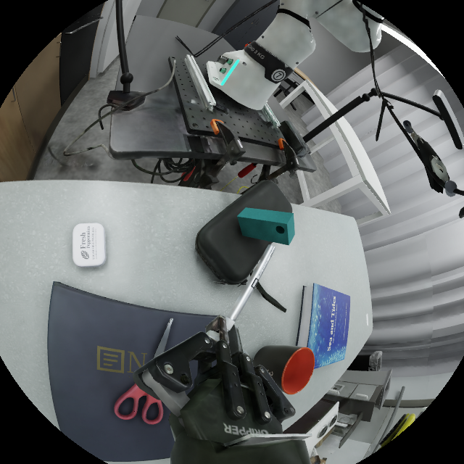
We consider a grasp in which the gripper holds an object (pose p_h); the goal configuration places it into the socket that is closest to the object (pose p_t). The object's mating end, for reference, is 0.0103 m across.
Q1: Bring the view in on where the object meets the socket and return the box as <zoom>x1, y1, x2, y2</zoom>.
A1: <zoom>230, 200, 330, 300</zoom>
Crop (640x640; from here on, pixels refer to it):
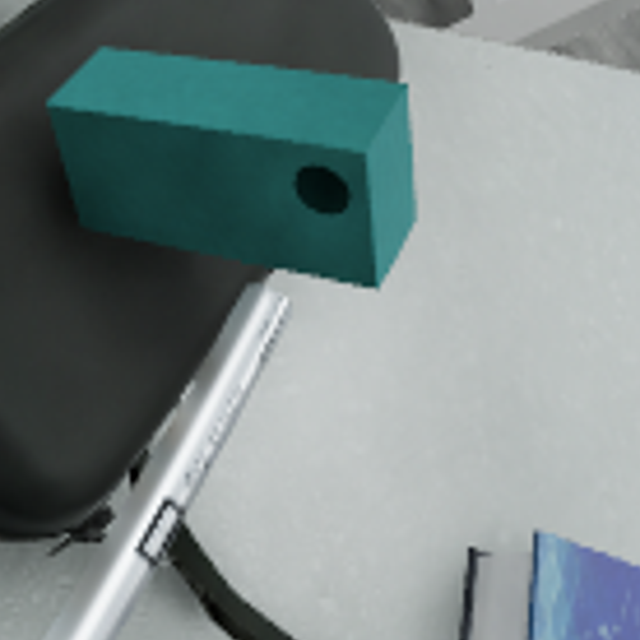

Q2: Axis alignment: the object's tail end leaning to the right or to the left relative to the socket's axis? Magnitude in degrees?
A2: right, 5°

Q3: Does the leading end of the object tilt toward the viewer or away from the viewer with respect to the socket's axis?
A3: toward

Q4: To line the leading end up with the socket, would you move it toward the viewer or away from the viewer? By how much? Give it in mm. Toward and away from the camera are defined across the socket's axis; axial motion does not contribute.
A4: toward, 7.4 mm

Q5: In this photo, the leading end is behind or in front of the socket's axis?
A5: behind
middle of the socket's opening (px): (322, 190)
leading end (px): (268, 300)
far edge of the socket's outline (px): (310, 208)
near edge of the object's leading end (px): (277, 288)
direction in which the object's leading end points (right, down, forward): [0.51, -0.71, 0.49]
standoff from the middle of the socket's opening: 25.3 mm
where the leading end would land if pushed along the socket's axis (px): (320, 220)
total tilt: 9°
